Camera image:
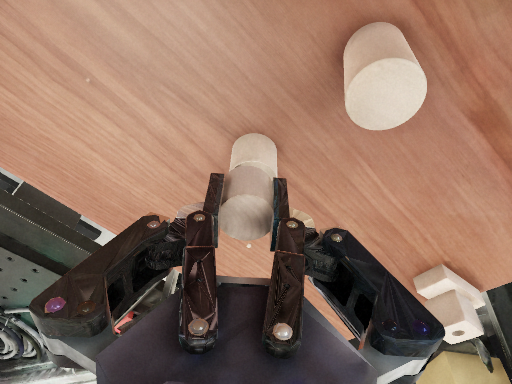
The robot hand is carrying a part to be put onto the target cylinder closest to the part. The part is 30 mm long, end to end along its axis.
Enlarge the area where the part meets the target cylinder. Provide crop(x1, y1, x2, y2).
crop(180, 140, 310, 270)
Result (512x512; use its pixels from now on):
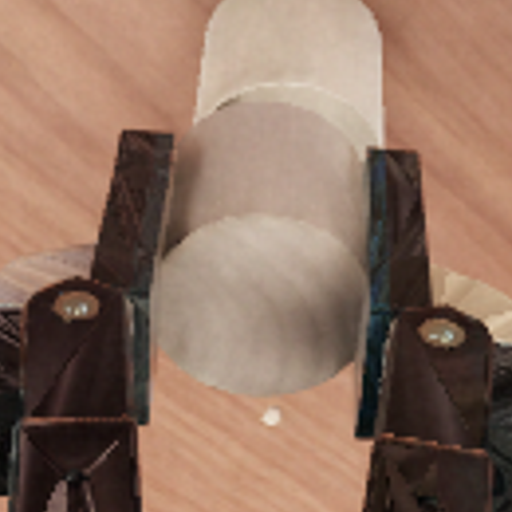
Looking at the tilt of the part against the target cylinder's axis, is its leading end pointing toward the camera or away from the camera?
Away
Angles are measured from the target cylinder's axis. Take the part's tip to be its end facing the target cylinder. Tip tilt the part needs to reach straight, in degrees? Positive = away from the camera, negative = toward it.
-9.5°
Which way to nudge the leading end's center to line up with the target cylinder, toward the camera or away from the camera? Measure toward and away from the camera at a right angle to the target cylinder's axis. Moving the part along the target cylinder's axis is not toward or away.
Away
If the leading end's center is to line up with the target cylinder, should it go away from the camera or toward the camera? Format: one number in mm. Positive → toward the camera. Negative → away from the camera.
-2.6
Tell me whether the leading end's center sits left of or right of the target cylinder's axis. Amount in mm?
Left, 2.9 mm
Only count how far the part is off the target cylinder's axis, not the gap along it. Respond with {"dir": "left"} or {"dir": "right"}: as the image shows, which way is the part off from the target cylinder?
{"dir": "left"}
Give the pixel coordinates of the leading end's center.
(265, 187)
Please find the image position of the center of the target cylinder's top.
(286, 162)
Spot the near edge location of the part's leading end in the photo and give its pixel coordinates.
(270, 99)
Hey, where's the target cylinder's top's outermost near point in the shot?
(292, 84)
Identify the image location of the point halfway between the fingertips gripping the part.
(267, 196)
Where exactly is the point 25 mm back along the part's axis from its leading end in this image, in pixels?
(259, 289)
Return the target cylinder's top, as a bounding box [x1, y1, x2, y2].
[189, 84, 383, 232]
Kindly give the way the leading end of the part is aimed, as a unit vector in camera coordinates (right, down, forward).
[0.01, -0.53, 0.85]
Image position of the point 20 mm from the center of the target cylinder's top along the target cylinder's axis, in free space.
(281, 255)
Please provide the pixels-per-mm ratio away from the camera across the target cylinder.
5.1
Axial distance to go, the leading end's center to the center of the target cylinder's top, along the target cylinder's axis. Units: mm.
9.0 mm
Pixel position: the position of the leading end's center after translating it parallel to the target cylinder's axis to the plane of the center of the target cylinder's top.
(268, 147)
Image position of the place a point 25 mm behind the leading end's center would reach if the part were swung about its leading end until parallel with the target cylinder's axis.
(256, 313)
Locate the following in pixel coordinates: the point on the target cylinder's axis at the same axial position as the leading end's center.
(284, 202)
